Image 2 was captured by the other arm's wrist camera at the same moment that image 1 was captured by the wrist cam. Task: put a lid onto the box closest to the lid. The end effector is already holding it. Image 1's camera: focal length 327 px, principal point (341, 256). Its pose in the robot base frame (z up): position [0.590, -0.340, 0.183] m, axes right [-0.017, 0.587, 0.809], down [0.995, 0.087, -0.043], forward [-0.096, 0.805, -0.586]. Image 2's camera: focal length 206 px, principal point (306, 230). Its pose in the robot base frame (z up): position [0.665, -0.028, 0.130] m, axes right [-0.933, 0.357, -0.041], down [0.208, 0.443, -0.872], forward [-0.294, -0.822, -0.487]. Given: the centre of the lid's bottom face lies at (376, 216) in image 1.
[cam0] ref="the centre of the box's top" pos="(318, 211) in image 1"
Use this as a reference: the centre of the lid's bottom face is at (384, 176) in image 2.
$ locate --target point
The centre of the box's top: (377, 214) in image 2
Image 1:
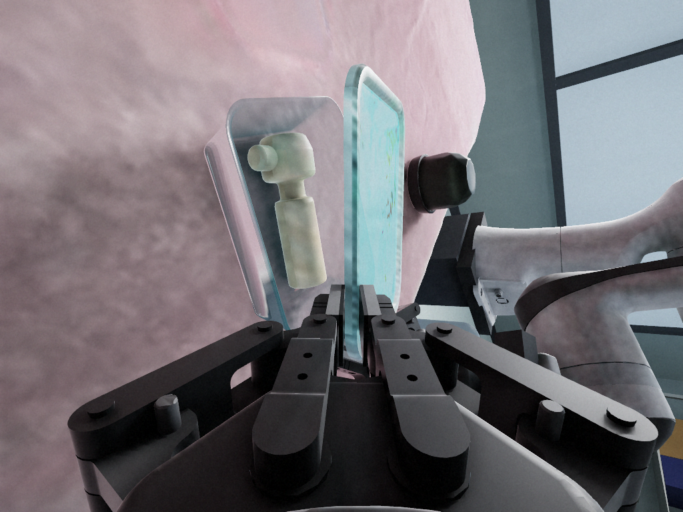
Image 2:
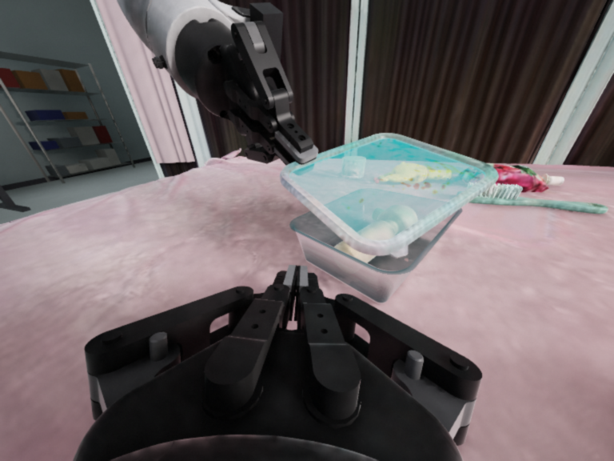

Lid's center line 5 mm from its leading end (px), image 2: (386, 171)
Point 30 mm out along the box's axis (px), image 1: (355, 205)
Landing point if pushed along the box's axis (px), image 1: (326, 223)

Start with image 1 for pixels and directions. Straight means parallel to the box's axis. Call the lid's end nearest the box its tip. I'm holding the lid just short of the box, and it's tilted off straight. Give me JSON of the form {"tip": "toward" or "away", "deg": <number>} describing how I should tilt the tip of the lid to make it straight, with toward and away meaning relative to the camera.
{"tip": "away", "deg": 14.0}

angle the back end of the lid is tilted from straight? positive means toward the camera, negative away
-14.0°
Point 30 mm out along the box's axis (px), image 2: (381, 184)

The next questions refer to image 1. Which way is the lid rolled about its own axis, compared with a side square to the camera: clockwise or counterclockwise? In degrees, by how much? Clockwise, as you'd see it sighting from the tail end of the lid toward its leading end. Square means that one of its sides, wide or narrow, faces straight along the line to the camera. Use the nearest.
Counterclockwise, 4.5°

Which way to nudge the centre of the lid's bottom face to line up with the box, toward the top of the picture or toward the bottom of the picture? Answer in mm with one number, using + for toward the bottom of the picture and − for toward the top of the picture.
-8
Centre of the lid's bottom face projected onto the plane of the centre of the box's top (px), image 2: (378, 219)

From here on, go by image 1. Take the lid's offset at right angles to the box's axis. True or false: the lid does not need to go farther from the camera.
True

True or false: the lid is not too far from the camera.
False

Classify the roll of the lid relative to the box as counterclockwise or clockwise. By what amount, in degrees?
Clockwise, 8.0°

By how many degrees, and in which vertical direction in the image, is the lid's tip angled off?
8.1° up

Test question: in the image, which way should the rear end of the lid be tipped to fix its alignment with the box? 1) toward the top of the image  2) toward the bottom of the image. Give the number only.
1

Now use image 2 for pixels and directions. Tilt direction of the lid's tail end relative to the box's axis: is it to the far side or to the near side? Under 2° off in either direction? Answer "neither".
Near side

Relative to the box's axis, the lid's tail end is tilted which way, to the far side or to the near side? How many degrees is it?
Near side, 14.6°
